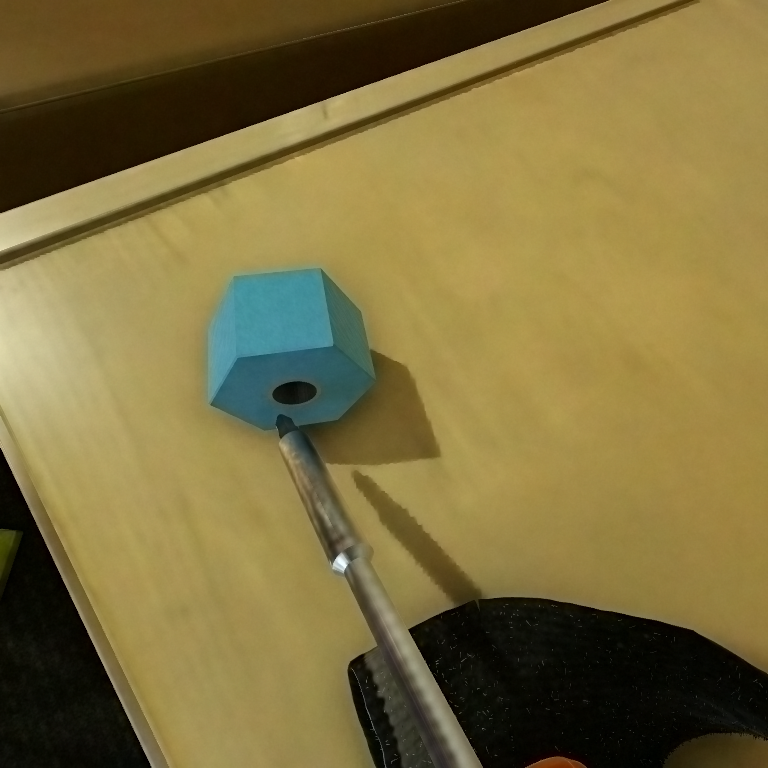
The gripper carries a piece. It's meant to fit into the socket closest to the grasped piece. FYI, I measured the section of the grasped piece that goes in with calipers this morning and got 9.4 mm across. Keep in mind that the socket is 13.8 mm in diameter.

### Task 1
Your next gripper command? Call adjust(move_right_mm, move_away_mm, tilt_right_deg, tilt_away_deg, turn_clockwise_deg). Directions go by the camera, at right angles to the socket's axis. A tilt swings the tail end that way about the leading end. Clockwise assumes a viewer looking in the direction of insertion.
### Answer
adjust(5.1, -3.6, -12, 28, 0)

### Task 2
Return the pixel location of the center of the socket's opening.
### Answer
(294, 393)

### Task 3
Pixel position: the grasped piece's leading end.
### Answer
(280, 416)

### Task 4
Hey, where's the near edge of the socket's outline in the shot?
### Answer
(294, 381)

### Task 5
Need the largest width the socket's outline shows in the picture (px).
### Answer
45 px

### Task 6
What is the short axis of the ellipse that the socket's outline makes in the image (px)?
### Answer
23 px

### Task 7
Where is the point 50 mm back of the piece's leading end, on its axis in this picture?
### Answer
(337, 528)

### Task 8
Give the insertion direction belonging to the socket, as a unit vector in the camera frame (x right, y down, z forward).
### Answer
[-0.19, -0.84, 0.51]

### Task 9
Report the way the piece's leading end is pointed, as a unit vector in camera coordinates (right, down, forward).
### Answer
[-0.44, -0.45, 0.78]

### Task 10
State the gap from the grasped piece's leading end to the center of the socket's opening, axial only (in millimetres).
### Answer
5.8 mm

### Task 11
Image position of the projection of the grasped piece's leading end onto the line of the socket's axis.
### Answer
(296, 409)

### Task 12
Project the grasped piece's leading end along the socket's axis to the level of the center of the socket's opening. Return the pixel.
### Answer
(278, 400)
